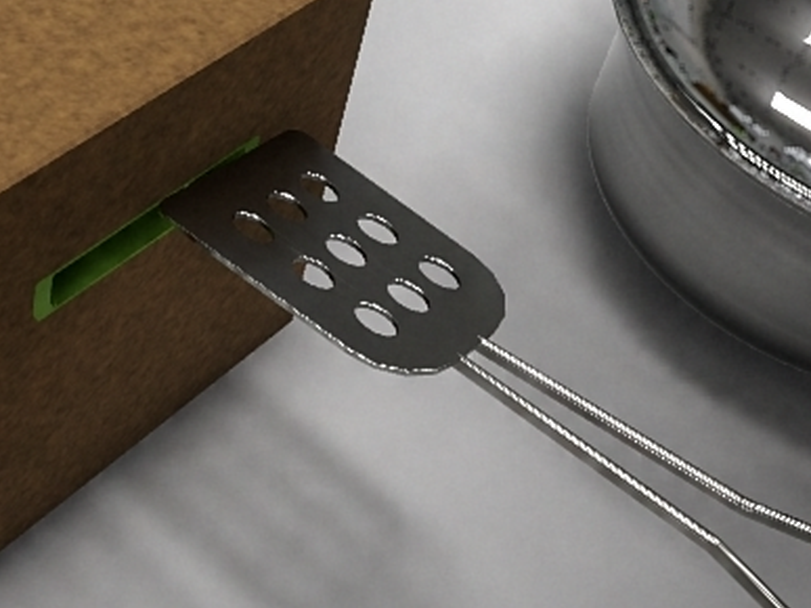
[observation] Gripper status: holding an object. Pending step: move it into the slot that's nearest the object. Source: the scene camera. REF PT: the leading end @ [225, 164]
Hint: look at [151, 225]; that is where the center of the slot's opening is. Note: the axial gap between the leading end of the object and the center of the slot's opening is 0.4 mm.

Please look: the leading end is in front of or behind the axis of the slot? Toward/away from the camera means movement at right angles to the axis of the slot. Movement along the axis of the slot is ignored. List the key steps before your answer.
Leading end at [225, 164], slot at [151, 225]
Gap along the axis ≈ 0.4 mm
Pushed straight in, it lands at [222, 162]
Its miss has a component of 19.0 px away from the viewer
Scale that way ≈ 3.6 px/mm
Offset = 19.0 / 3.6 = 5.3 mm
Final answer: Behind

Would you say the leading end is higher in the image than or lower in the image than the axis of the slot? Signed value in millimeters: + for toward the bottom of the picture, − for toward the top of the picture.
-10.9

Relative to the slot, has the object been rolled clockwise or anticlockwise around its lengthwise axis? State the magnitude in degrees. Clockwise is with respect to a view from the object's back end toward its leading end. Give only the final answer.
Clockwise, 8 deg

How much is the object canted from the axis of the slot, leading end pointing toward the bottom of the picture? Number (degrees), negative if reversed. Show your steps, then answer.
Leading end at [225, 164]
50 mm back along its center line: [575, 416]
If it were straight, that would be at [571, 421]
The difference has a component of 5.7 px toward the top of the picture
At about 9.48 px/mm, that's 5.7 / 9.48 = 0.6 mm
Its back end leans asin(0.6 / 50) = 1° that way, so its leading end points toward the bottom of the picture
Final answer: 1

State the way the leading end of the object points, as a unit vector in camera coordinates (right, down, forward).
[-0.73, -0.53, 0.43]

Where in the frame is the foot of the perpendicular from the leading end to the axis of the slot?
[154, 227]
